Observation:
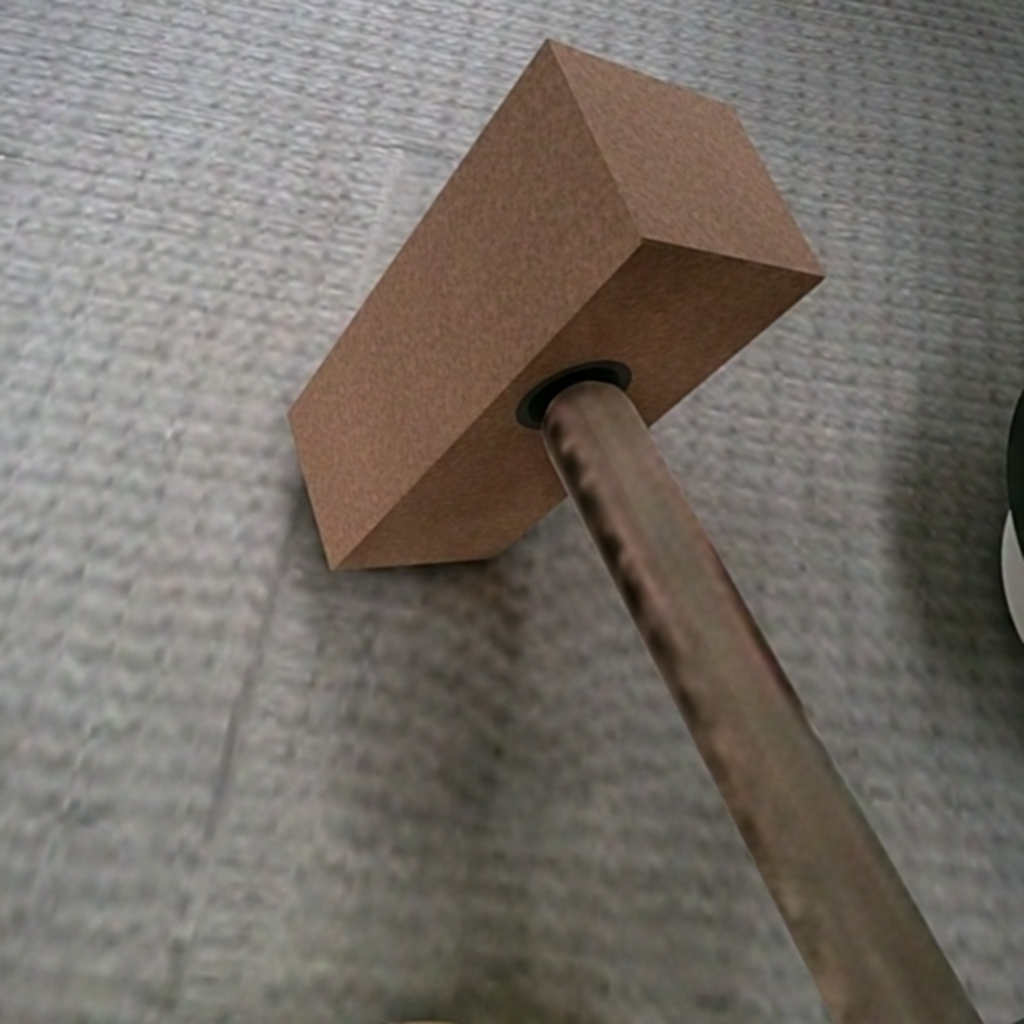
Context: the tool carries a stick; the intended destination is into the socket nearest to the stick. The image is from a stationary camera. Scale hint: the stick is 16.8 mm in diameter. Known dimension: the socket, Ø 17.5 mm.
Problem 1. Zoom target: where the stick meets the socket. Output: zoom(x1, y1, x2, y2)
zoom(420, 300, 930, 810)
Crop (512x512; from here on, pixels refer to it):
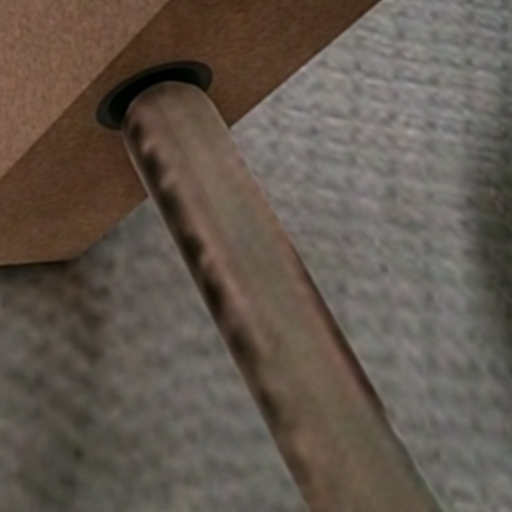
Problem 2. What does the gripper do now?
Swing the stick's rear end 5 deg to the left and 9 deg further from the camera, pivoting on its leading end. Then guide it straight in.
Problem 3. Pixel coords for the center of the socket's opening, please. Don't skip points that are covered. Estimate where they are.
(154, 97)
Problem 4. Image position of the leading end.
(157, 103)
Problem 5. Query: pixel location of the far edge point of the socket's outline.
(162, 116)
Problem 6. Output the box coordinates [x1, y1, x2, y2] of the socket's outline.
[107, 68, 201, 123]
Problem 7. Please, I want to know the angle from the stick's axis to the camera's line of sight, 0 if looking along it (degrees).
56 deg
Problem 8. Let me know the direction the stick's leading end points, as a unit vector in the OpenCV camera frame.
[-0.35, -0.79, 0.51]
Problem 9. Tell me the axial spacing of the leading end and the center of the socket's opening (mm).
1 mm
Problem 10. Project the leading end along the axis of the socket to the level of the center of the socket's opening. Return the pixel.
(155, 98)
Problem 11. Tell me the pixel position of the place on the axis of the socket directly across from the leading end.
(156, 102)
